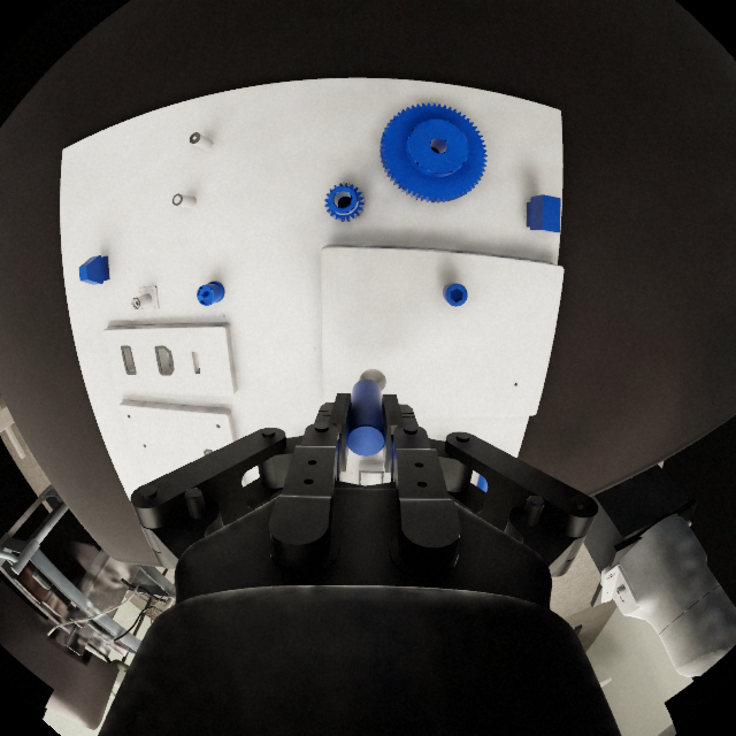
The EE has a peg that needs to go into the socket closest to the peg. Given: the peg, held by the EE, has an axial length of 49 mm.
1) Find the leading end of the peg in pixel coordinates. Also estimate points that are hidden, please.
[366, 392]
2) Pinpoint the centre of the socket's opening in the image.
[372, 381]
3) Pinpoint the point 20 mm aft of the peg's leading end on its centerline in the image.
[366, 409]
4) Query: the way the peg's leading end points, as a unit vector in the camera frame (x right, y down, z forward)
[0.00, -0.36, 0.93]
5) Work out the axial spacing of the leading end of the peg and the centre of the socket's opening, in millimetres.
24.2
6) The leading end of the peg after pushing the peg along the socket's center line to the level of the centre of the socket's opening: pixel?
[367, 374]
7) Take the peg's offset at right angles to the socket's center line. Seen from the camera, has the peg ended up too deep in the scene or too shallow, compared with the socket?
Too shallow
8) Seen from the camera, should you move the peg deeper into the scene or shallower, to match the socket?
Deeper
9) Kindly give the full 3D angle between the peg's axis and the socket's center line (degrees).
1
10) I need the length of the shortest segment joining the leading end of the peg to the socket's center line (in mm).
5.7
